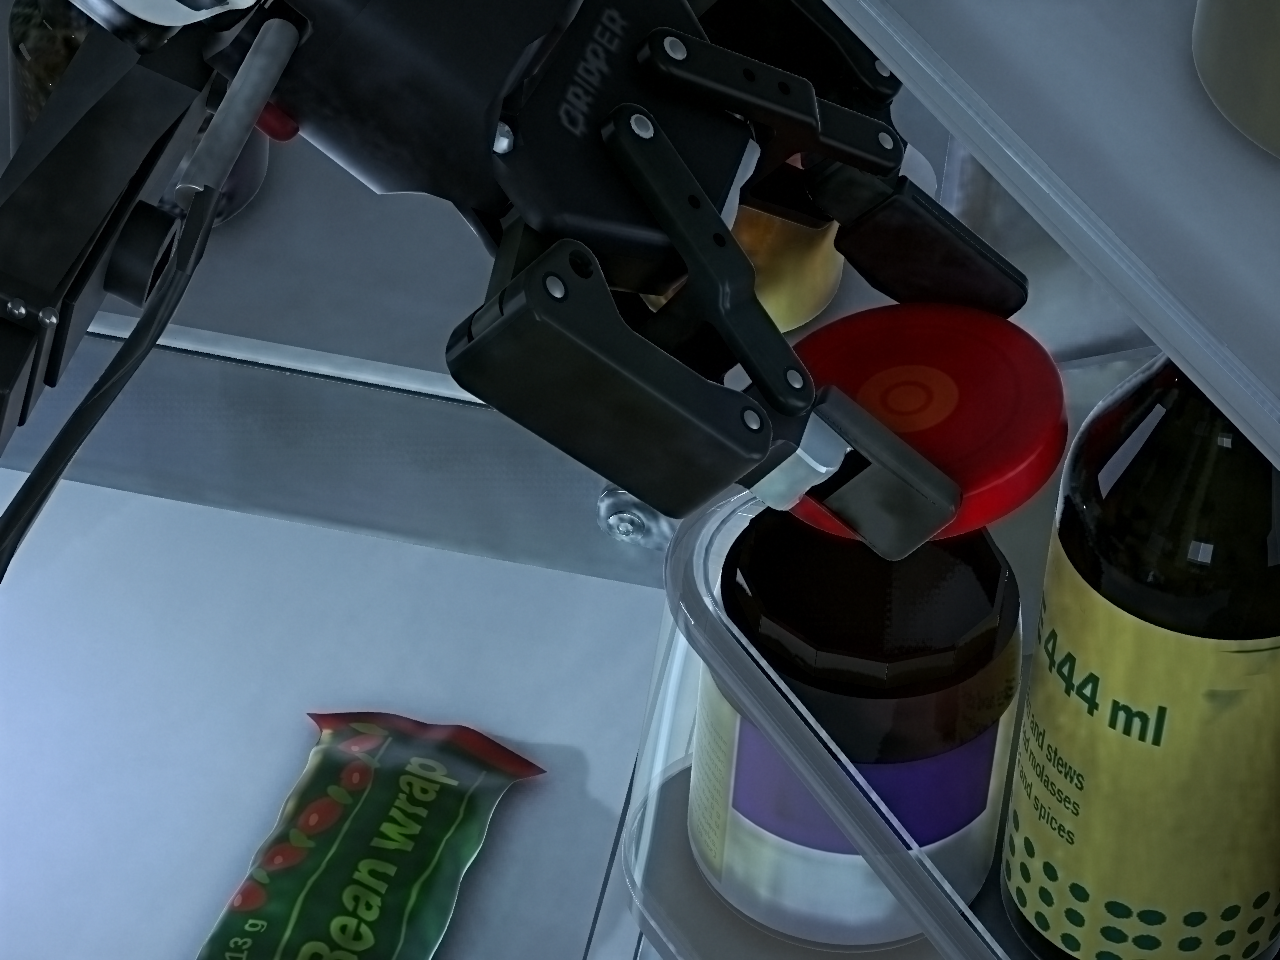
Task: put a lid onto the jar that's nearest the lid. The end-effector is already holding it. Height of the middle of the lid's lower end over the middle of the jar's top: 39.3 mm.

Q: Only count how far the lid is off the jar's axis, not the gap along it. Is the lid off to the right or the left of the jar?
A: It's off to the right.
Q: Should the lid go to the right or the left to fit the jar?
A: It should go to the left.
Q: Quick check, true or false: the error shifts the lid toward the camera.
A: True
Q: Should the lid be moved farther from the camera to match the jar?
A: Yes
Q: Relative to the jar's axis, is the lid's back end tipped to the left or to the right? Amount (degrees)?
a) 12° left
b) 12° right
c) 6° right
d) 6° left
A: a
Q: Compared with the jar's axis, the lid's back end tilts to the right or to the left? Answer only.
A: Left
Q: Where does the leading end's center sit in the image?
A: (911, 438)
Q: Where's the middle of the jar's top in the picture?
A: (873, 565)
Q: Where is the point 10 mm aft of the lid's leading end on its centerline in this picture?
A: (907, 402)
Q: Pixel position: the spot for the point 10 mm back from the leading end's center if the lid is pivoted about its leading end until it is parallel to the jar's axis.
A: (917, 402)
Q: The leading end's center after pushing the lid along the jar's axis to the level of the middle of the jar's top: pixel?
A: (890, 577)
